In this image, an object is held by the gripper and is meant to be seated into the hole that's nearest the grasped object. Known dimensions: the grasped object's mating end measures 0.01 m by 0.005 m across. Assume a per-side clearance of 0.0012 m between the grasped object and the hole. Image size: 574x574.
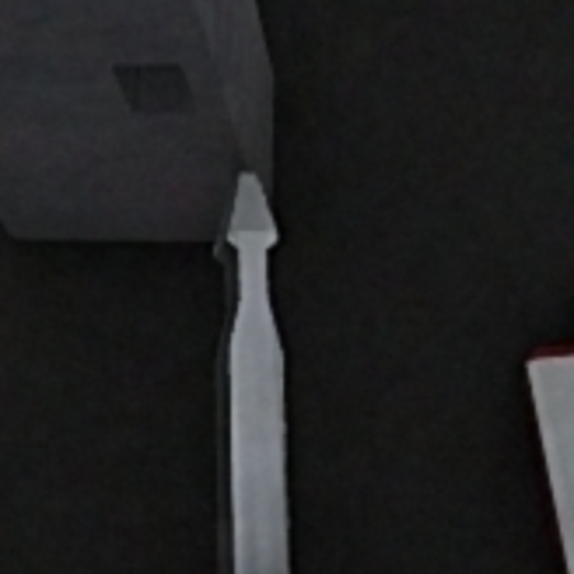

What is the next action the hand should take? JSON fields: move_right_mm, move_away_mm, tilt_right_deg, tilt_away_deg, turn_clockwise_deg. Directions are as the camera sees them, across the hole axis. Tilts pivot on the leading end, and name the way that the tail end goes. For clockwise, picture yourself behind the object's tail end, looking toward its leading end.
{"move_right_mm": -9.5, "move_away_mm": 0.8, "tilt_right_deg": -4, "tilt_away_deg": -8, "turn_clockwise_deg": -15}
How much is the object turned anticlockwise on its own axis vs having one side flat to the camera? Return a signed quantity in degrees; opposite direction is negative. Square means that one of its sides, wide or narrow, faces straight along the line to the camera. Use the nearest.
-8
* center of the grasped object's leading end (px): (243, 179)
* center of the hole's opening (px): (155, 90)
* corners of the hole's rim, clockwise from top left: (110, 65), (180, 64), (198, 113), (132, 113)
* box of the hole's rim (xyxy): [110, 64, 198, 113]
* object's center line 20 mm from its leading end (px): (248, 397)
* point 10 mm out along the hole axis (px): (148, 182)
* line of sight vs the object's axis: 78°
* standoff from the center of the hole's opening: 9.4 mm
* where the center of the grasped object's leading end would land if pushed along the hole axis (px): (245, 92)
